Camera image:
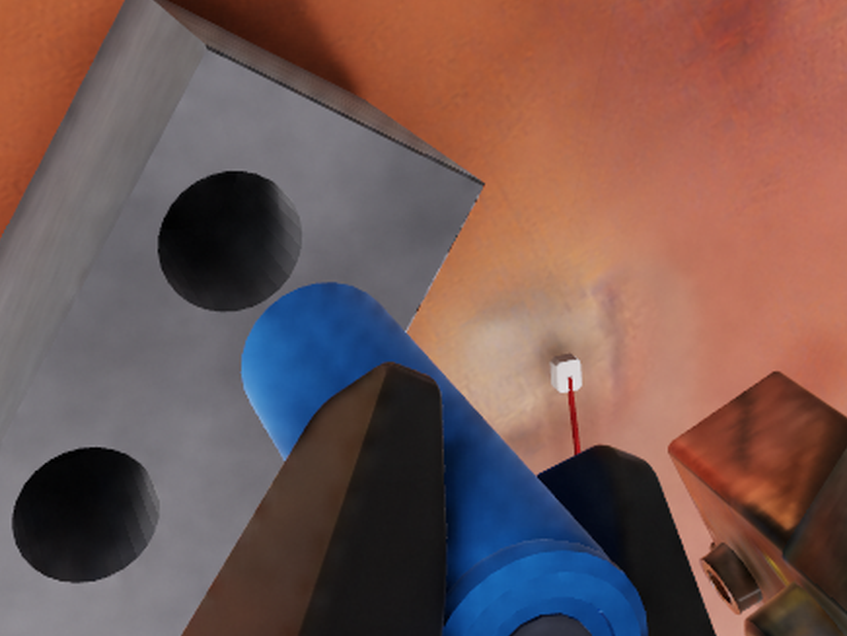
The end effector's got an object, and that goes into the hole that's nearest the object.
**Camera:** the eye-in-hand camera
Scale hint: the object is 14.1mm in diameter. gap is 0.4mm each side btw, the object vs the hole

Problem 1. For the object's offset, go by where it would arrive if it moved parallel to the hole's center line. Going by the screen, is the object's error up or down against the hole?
The error is down on the screen.
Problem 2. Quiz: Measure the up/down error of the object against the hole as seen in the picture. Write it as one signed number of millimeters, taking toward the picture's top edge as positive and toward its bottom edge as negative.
-2.8 mm
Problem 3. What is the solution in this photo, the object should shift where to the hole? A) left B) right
A
